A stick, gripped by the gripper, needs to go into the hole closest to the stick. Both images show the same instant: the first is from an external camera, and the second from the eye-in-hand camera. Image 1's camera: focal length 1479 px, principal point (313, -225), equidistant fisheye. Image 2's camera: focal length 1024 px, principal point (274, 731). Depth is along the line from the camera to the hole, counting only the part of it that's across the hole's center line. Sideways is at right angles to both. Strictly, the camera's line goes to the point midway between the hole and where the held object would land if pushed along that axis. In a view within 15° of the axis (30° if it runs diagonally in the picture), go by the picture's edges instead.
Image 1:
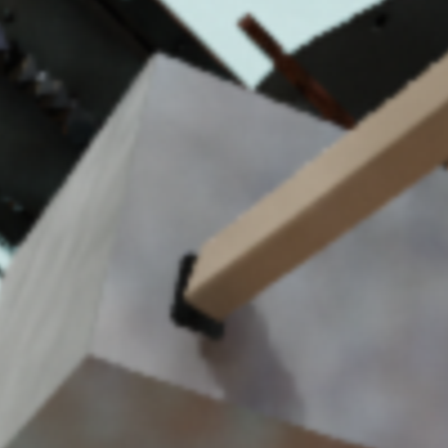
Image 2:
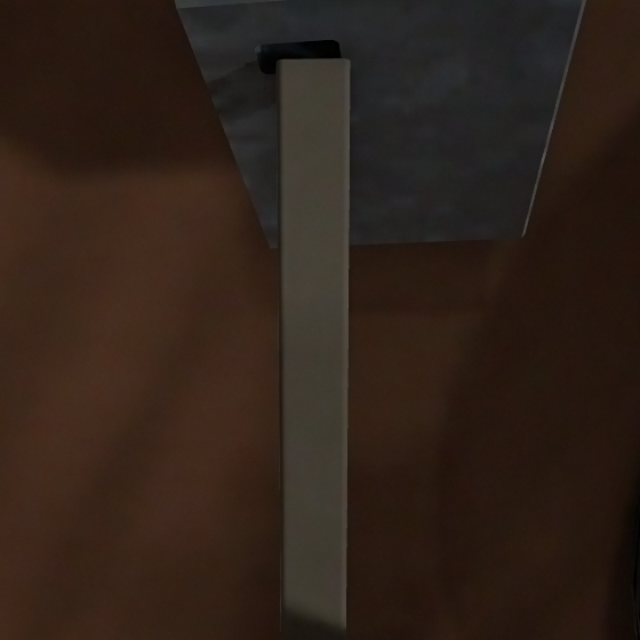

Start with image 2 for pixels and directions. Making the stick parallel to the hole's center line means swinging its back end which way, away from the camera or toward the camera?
Toward
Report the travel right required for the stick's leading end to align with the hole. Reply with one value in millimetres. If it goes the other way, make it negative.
-0.9
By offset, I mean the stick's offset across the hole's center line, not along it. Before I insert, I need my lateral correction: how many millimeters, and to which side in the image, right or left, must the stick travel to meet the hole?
0.9 mm, left
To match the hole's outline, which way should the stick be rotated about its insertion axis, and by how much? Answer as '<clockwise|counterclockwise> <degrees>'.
counterclockwise 8
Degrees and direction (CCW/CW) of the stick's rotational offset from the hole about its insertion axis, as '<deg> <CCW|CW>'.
8 CW
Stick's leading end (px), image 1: (212, 281)
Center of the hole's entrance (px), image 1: (202, 295)
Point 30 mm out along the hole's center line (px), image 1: (443, 31)
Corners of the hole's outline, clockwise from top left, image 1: (183, 249), (234, 269), (222, 341), (168, 322)
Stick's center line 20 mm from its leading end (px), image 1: (404, 140)
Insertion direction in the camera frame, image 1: [-0.46, 0.68, 0.57]
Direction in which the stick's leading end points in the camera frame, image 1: [-0.58, 0.61, 0.54]
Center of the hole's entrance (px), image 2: (298, 57)
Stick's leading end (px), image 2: (312, 67)
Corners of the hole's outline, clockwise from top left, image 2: (253, 45), (338, 39), (342, 69), (261, 74)
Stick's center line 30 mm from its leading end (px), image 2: (312, 515)
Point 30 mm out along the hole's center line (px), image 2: (293, 504)
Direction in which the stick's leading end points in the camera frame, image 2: [-0.01, -0.97, -0.24]
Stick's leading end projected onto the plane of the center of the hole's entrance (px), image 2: (312, 59)
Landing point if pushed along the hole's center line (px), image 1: (208, 285)
